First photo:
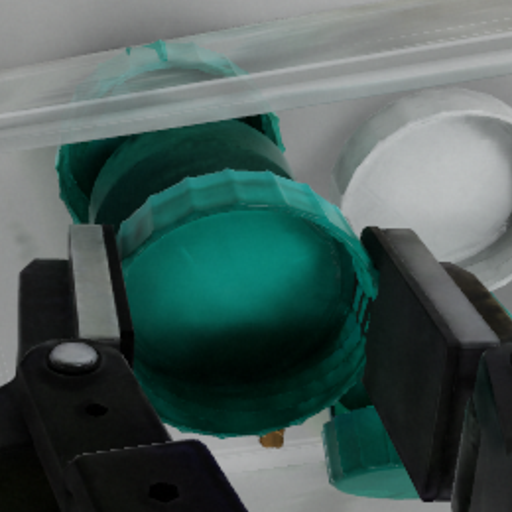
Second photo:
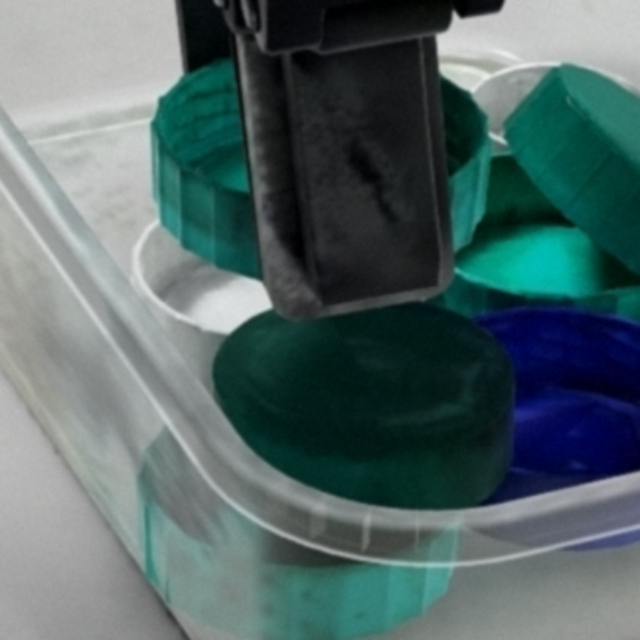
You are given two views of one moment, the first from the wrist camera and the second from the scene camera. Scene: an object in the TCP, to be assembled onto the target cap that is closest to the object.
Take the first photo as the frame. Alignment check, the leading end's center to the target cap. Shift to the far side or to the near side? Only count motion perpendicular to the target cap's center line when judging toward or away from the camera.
far side
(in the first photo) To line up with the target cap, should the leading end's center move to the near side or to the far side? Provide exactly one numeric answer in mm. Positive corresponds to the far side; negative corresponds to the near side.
+6
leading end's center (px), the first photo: (228, 282)
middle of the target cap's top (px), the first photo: (201, 241)
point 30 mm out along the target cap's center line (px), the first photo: (224, 342)
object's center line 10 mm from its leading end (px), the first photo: (238, 320)
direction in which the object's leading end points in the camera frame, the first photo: [0.01, -0.47, 0.88]
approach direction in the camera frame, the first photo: [0.02, -0.46, 0.89]
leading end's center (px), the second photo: (318, 210)
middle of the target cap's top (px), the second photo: (364, 371)
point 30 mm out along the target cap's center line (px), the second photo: (372, 160)
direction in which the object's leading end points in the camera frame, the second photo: [-0.05, 0.88, 0.47]
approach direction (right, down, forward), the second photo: [-0.04, 0.88, 0.48]
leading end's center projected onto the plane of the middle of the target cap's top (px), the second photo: (313, 372)
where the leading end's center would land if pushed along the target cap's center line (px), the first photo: (209, 209)
